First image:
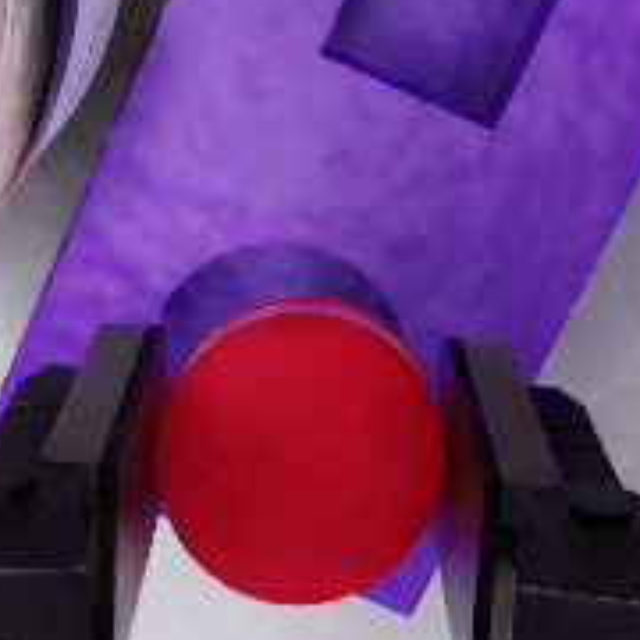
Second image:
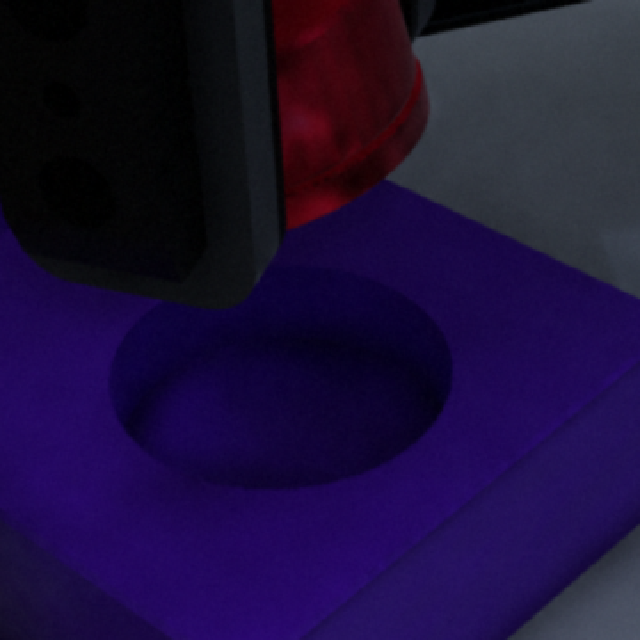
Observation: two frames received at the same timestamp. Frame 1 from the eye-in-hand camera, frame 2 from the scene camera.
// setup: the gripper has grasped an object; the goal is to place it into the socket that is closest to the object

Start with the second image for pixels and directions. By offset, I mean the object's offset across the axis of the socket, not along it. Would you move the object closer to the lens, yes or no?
Yes
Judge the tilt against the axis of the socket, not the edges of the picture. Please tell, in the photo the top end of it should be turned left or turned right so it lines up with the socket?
right
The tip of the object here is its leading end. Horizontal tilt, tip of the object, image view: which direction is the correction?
Left
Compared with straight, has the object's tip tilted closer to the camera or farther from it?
Closer to the camera.
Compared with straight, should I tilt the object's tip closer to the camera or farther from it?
Farther from the camera.
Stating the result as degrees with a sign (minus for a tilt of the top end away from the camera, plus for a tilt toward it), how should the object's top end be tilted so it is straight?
+5.9°
